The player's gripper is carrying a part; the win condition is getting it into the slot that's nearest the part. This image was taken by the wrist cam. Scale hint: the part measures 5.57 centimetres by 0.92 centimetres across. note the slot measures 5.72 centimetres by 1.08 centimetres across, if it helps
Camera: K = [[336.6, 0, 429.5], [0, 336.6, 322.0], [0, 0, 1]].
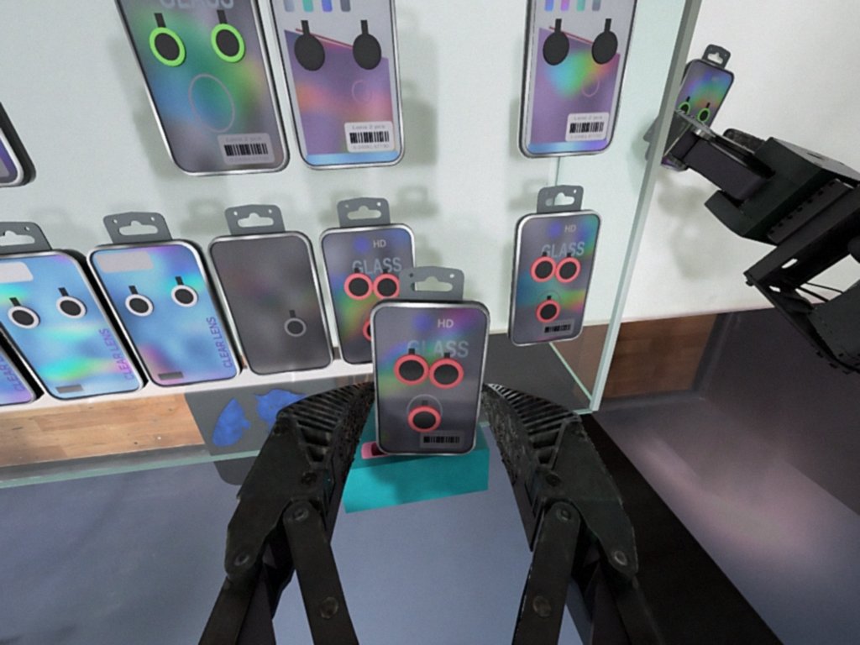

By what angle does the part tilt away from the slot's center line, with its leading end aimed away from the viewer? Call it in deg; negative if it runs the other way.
-1
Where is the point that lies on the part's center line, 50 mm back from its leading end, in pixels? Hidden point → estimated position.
(428, 378)
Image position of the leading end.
(425, 450)
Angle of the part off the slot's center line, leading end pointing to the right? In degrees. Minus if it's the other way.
-5
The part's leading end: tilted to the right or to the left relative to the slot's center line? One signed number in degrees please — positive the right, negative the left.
-5
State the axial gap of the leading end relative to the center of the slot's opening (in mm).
5.4 mm
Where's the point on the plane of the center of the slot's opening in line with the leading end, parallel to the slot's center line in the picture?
(426, 457)
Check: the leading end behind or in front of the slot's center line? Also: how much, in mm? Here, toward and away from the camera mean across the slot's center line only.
In front, 11.1 mm
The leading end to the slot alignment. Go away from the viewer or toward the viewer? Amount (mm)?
Away, 11.1 mm
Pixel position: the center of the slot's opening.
(418, 443)
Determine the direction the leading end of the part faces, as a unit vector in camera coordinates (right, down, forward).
[-0.03, 0.90, 0.43]
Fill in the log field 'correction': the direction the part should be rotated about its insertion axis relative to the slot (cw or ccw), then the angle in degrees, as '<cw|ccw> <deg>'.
ccw 7
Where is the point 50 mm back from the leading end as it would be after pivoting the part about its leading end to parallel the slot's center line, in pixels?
(420, 379)
